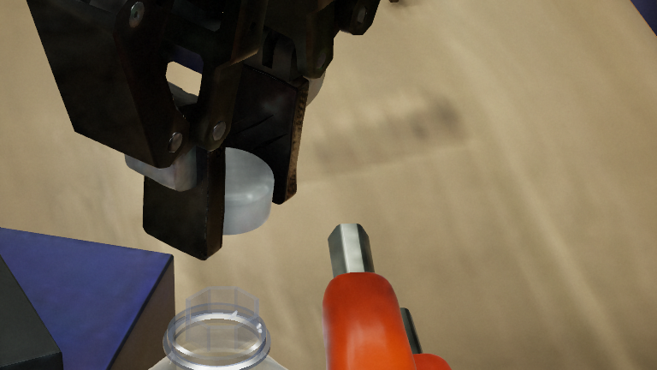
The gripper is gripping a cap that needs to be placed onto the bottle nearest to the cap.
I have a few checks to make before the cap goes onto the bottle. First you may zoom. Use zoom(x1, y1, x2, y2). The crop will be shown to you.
zoom(100, 110, 330, 340)
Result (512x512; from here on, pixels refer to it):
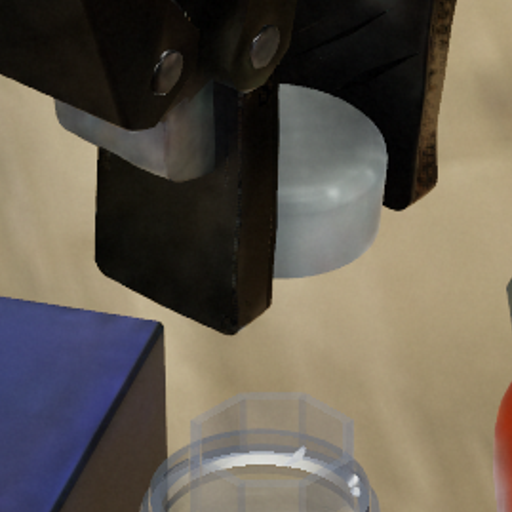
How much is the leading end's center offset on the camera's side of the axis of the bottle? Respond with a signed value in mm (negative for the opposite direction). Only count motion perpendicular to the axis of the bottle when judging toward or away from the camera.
0.1
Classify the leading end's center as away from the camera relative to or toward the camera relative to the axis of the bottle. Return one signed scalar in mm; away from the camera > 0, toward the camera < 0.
-0.1
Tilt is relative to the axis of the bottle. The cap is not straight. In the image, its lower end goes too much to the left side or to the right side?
left
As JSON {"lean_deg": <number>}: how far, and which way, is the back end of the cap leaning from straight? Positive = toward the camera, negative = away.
{"lean_deg": 2.7}
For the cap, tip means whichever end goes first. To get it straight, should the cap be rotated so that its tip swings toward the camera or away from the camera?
Toward the camera
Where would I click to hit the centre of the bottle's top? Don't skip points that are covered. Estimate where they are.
(273, 438)
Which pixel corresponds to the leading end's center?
(270, 214)
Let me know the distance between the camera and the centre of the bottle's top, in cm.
64.6 cm
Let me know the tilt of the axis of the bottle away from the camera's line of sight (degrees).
55.4°
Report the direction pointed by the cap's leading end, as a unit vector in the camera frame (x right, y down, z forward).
[-0.07, 0.83, 0.56]
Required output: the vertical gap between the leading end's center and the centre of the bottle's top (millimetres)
32.7 mm
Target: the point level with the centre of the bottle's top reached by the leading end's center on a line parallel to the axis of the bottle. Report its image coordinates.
(271, 439)
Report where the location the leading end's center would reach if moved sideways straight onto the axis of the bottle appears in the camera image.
(272, 214)
